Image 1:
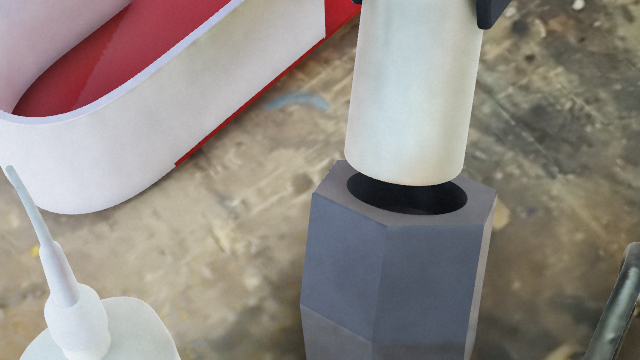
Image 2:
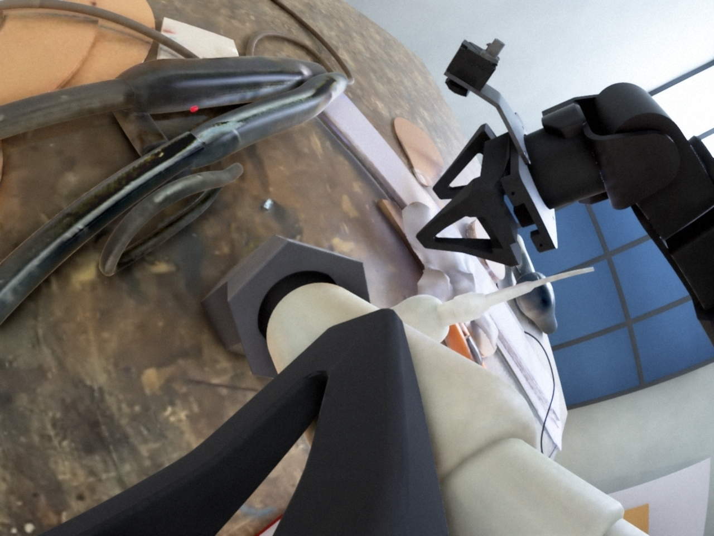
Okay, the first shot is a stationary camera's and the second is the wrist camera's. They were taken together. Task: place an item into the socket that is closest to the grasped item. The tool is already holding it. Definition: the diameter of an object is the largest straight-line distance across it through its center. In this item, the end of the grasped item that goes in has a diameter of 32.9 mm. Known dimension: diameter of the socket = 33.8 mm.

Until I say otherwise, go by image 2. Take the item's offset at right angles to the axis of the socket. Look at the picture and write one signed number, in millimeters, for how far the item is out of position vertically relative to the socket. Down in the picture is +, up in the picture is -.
+1.9 mm

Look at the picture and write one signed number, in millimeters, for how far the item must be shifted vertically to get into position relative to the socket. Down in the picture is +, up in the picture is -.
-1.9 mm

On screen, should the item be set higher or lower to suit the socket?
higher

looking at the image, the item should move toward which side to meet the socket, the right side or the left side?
the left side
